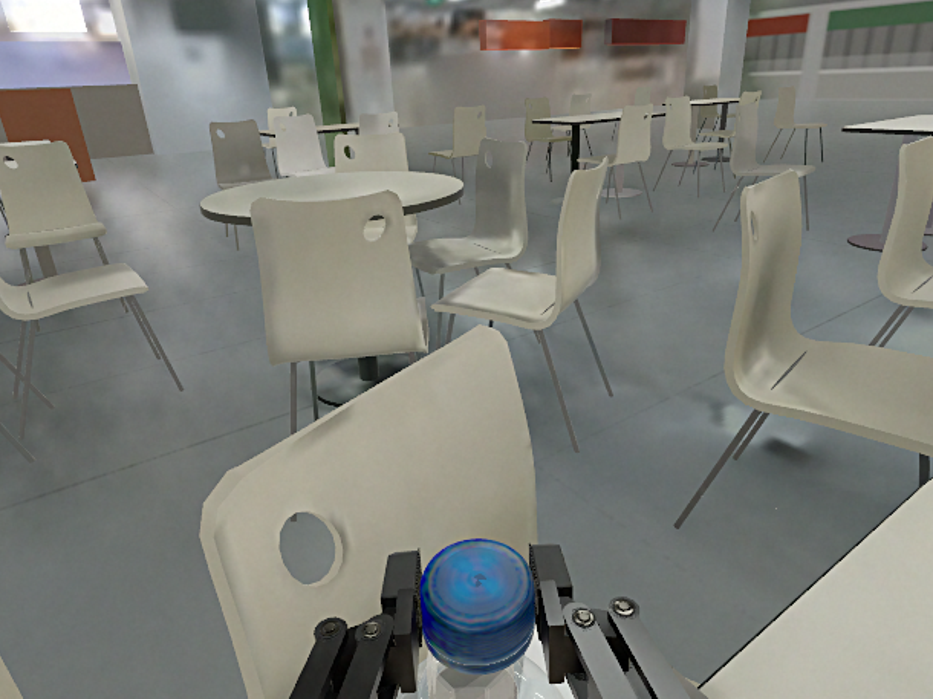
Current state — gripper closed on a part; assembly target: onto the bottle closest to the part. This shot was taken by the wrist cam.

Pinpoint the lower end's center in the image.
x=478, y=622
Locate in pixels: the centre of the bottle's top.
x=470, y=651
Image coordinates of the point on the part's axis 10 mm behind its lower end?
x=477, y=597
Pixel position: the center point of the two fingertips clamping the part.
x=475, y=565
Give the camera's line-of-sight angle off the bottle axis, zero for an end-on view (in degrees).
38.8
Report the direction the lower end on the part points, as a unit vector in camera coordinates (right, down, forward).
[0.02, 0.89, 0.45]
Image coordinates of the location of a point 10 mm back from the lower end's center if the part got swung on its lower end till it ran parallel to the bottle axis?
x=477, y=595
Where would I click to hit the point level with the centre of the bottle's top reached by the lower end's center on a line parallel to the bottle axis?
x=479, y=650
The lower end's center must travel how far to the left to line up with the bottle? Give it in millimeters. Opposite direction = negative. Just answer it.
2.8
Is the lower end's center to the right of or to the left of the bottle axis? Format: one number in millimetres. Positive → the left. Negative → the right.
-2.8
